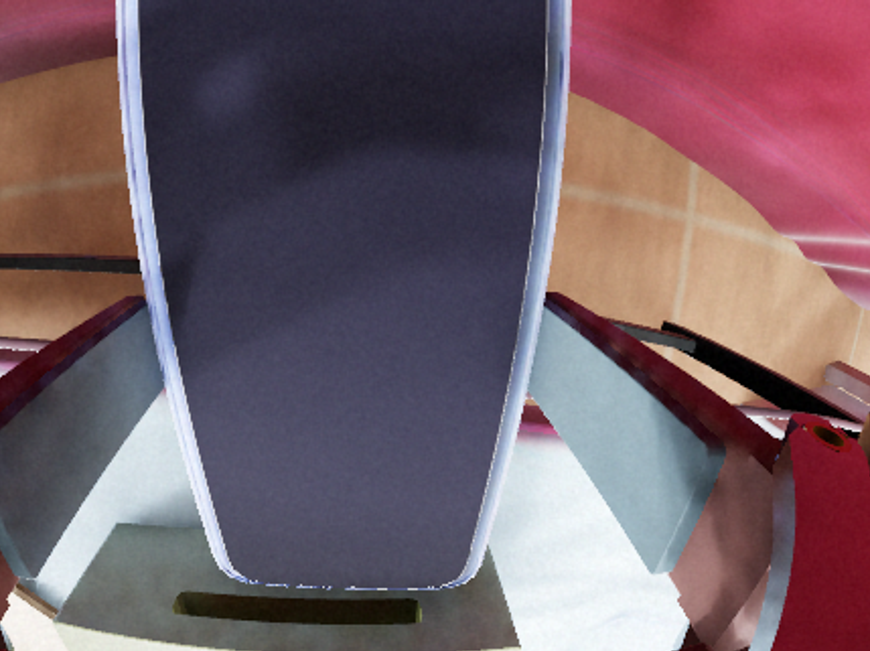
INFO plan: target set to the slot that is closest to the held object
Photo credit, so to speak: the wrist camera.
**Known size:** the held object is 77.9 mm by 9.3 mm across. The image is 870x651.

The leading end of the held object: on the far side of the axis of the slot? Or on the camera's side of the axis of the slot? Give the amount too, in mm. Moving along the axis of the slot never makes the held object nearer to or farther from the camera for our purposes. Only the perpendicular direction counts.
2.1 mm to the far side
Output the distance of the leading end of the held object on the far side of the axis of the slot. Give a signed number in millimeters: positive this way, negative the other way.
2.1
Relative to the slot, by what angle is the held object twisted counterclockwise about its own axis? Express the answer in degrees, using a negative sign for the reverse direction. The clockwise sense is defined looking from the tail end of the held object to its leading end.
-1
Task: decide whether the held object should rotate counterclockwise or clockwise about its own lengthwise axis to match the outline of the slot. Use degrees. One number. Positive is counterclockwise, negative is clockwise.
1
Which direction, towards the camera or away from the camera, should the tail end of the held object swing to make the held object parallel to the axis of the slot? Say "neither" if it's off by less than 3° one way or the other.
away
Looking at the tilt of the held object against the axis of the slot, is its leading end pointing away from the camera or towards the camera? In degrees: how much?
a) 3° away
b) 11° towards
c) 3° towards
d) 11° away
d
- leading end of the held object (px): (347, 580)
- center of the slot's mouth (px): (293, 610)
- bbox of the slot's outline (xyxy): [172, 592, 420, 624]
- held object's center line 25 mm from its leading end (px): (346, 527)
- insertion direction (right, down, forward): [0.02, 0.93, 0.37]
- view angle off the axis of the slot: 42°
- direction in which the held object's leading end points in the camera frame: [0.00, 0.85, 0.53]
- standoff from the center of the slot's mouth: 9.8 mm
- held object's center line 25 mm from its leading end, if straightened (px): (345, 516)
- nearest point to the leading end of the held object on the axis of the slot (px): (290, 589)
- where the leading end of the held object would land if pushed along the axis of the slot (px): (347, 601)
